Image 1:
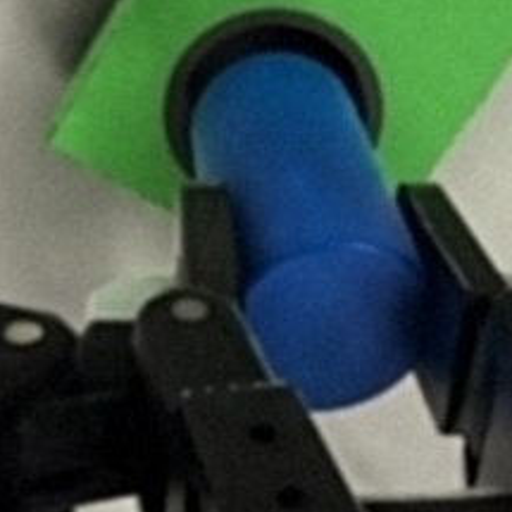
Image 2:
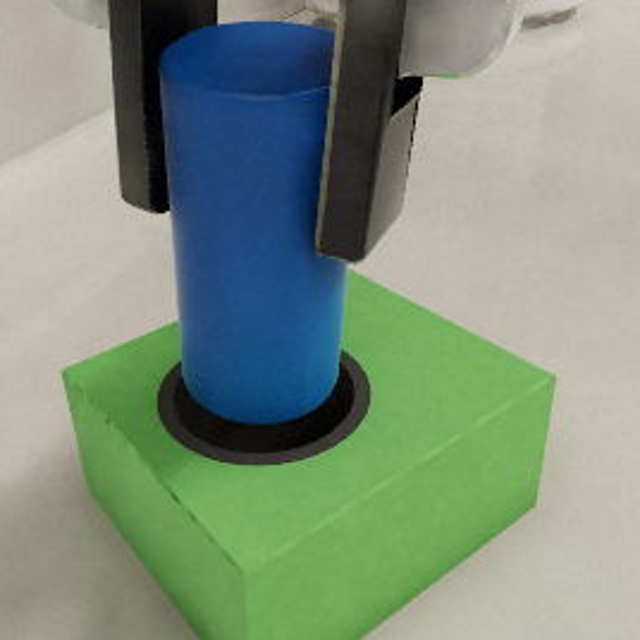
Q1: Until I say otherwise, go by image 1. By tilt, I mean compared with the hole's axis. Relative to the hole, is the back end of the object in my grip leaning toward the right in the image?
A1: Yes

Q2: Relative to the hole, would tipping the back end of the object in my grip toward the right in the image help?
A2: No

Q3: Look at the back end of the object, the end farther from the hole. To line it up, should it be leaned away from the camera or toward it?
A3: Toward it
